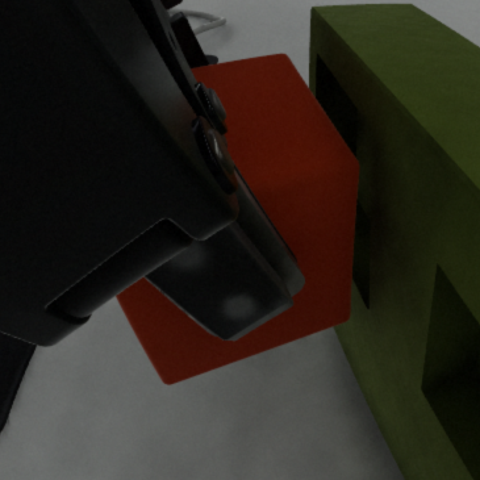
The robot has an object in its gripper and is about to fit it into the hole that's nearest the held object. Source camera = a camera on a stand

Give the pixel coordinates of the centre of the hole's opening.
(338, 176)
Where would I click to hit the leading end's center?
(315, 185)
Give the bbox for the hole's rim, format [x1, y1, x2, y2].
[316, 51, 374, 312]
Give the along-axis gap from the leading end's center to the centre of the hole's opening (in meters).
0.0075
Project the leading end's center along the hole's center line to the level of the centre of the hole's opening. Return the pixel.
(344, 180)
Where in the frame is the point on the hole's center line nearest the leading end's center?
(310, 181)
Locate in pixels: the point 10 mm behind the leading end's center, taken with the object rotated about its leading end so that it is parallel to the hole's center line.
(275, 192)
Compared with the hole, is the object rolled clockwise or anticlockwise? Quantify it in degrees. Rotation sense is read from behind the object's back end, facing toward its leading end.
6.9° clockwise
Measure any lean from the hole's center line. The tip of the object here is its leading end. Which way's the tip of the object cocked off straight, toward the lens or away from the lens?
Away
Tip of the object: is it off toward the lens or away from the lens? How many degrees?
Away from the lens, 4.9°
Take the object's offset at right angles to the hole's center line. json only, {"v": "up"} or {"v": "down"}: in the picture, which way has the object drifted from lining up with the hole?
{"v": "down"}
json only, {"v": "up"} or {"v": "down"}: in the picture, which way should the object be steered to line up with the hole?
{"v": "up"}
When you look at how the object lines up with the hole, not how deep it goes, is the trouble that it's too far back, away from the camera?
No
